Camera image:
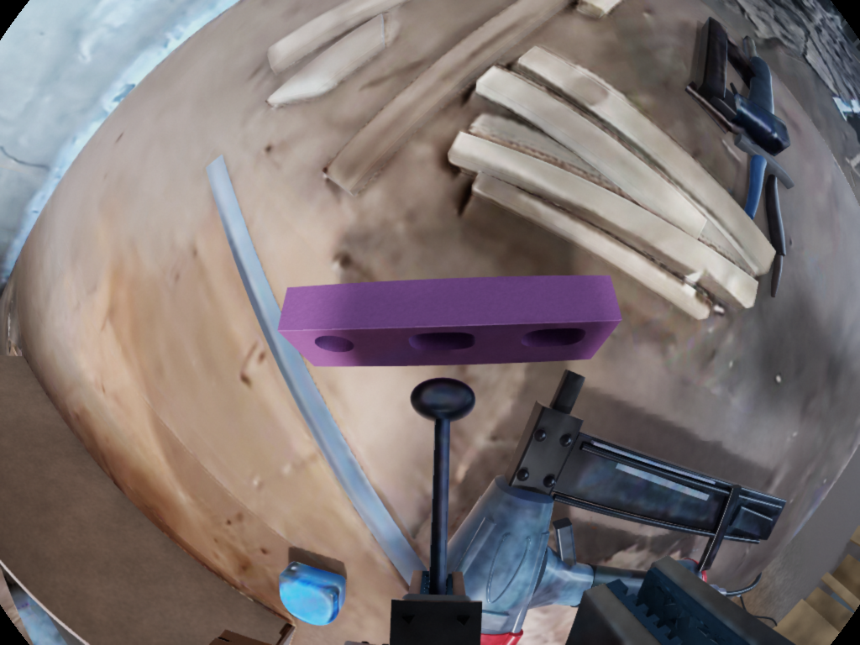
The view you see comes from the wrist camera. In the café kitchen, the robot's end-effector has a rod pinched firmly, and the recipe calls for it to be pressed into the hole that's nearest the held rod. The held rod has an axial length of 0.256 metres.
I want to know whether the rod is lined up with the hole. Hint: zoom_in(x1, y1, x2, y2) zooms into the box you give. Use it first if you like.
zoom_in(230, 215, 660, 645)
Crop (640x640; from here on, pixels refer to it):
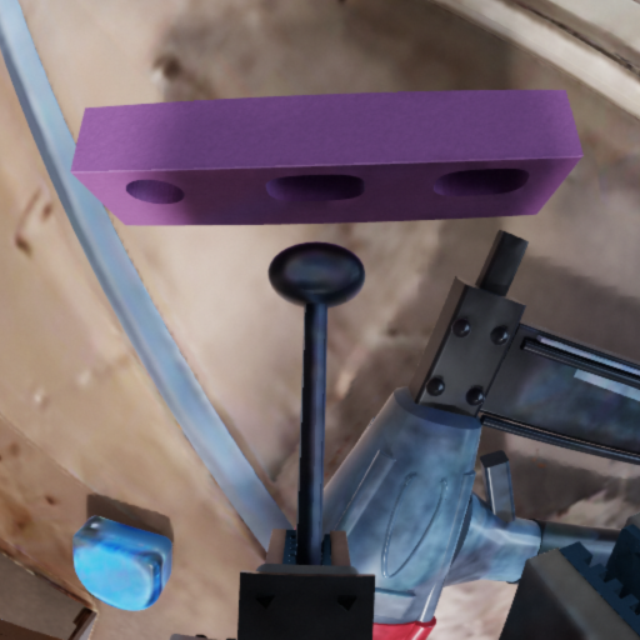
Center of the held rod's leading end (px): [316, 246]
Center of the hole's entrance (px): [315, 188]
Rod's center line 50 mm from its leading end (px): [313, 365]
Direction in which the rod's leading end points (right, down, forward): [0.04, -0.85, 0.52]
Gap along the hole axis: 20.4 mm
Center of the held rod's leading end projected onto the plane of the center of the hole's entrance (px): [316, 201]

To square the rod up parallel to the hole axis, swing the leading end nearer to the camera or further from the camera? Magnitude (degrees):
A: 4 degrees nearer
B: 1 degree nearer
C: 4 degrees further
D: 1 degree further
A

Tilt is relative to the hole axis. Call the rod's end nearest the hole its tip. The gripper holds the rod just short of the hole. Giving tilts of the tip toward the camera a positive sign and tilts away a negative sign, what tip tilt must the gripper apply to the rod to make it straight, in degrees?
+4°

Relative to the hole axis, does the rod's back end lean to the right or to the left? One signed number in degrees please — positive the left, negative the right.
+1

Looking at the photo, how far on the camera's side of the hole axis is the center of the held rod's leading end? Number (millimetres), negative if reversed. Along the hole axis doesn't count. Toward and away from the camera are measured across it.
-12.8

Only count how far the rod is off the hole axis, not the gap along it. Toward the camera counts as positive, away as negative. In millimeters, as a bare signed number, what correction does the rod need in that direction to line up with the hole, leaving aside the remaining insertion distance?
12.8
